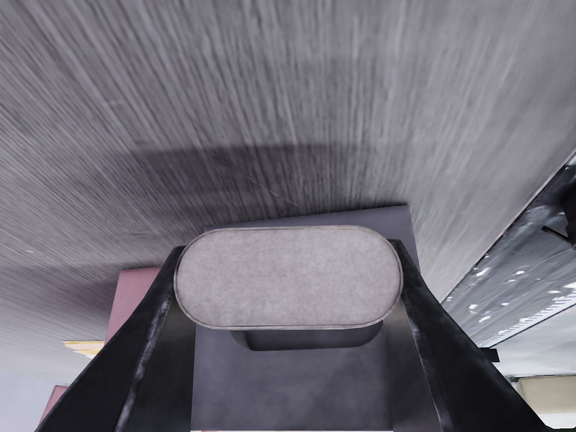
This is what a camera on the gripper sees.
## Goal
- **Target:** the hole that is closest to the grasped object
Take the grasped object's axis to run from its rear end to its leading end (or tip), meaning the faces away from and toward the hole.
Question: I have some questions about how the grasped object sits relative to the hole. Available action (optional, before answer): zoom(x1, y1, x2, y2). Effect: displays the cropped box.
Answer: zoom(180, 132, 480, 432)
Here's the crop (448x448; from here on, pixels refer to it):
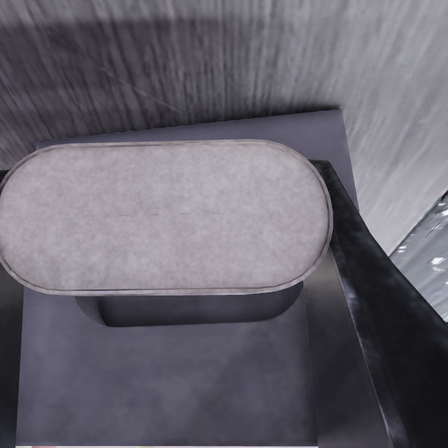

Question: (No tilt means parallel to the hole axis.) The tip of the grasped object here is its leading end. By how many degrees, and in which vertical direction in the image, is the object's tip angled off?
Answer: 12° up

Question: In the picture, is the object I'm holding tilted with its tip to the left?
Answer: Yes

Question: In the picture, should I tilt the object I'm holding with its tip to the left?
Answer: No

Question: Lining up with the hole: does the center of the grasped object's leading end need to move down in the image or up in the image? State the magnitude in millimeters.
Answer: 2.7 mm down

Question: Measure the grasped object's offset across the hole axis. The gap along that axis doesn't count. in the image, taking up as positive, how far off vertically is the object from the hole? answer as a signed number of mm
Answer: +2.7 mm

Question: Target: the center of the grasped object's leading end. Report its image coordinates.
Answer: (167, 235)

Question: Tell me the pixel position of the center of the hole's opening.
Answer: (184, 267)

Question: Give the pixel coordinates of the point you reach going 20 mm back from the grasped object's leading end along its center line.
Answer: (164, 227)

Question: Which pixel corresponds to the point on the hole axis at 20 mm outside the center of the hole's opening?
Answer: (171, 249)

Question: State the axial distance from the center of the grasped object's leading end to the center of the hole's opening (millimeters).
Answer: 24.1

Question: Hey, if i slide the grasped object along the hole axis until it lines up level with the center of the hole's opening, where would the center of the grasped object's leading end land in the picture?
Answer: (183, 259)

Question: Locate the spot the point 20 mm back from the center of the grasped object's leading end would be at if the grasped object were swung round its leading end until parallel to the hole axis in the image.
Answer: (151, 210)
